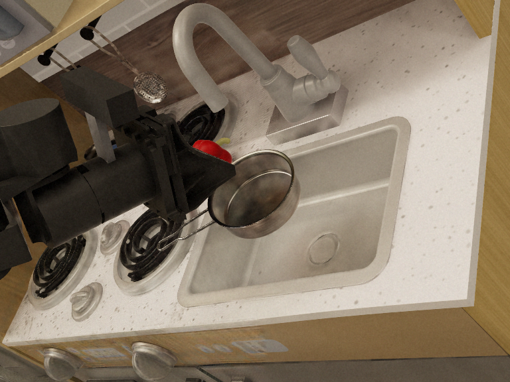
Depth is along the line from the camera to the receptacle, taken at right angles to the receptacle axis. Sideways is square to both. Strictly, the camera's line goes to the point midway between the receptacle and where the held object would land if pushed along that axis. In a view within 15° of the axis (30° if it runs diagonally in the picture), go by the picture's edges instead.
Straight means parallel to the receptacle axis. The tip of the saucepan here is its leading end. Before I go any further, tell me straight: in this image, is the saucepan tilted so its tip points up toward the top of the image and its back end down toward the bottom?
No
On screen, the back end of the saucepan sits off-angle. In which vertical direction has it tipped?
Up
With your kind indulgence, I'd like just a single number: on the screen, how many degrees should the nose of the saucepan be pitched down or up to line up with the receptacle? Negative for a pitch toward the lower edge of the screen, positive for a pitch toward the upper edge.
+8°
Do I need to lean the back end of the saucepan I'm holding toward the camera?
No.
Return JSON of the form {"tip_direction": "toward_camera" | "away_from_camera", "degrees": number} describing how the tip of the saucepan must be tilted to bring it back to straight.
{"tip_direction": "toward_camera", "degrees": 9}
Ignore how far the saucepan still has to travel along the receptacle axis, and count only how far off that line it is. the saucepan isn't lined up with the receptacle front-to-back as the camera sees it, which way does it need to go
forward, toward the camera
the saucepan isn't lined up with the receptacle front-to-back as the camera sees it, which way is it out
back, away from the camera
